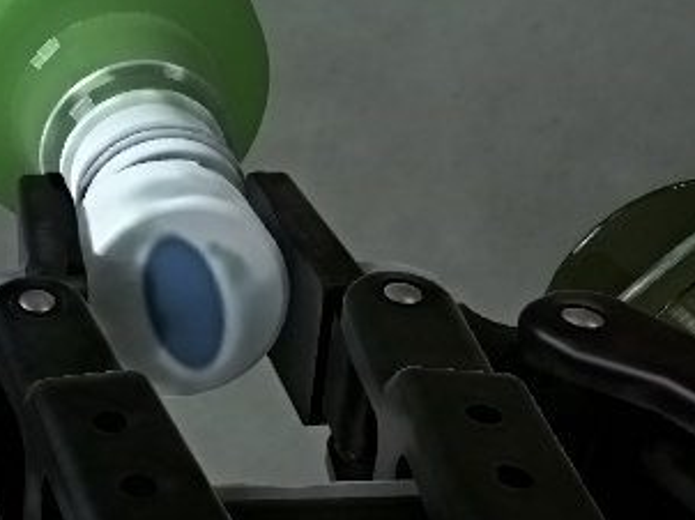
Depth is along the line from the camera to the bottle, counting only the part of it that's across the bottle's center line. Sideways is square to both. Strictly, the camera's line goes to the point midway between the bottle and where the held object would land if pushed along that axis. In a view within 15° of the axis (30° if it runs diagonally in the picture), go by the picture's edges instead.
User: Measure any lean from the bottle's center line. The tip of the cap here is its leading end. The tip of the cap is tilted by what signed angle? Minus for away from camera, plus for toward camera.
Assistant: -10.0°

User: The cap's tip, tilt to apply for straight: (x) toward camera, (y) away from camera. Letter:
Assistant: x

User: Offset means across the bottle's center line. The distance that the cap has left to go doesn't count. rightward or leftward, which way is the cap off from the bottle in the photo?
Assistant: leftward
